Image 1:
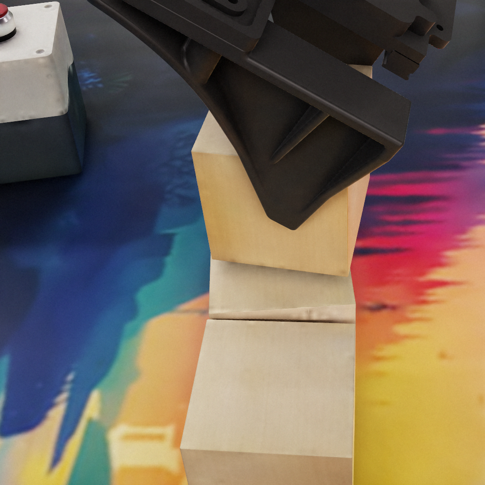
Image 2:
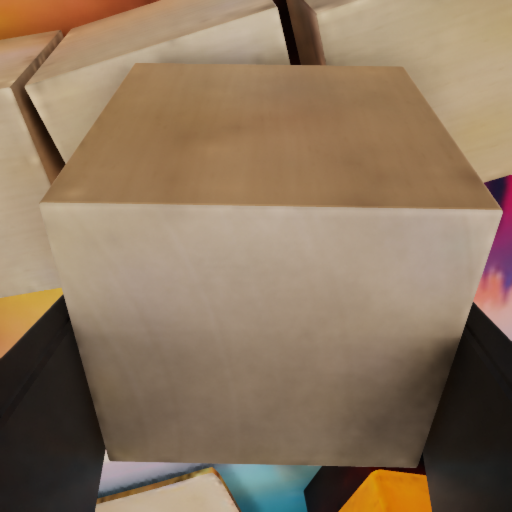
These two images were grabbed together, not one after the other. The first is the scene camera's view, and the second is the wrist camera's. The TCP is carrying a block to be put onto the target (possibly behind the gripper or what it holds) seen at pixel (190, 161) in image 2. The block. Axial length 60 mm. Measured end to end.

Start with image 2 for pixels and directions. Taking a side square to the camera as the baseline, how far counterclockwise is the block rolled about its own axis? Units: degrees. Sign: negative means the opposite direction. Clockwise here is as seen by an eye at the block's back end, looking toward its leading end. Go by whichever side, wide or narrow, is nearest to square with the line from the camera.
-1
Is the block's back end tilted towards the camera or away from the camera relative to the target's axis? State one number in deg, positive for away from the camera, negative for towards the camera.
0
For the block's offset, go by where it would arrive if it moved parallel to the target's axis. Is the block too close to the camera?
No.
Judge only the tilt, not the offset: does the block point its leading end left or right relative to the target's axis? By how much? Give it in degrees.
7° right
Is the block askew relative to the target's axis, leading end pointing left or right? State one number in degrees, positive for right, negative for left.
7
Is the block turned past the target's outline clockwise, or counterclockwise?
clockwise
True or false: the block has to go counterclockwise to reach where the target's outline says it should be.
True.
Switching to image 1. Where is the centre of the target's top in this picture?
(278, 257)
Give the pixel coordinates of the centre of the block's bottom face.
(293, 217)
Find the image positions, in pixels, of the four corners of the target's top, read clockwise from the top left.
(211, 217), (341, 208), (356, 304), (207, 314)
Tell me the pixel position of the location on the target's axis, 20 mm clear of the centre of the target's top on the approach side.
(275, 220)
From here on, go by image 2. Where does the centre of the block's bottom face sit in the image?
(266, 180)
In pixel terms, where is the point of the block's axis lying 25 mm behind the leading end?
(266, 237)
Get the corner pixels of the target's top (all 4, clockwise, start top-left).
(21, 85), (278, 4), (326, 221), (125, 278)
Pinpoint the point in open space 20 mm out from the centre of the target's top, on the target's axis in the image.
(190, 199)
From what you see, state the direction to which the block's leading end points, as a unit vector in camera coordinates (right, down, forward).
[0.02, -0.59, 0.81]
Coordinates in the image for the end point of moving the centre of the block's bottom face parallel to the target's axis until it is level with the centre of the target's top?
(263, 167)
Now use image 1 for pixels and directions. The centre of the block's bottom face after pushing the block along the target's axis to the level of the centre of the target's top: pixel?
(294, 230)
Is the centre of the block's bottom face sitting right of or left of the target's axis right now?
Right
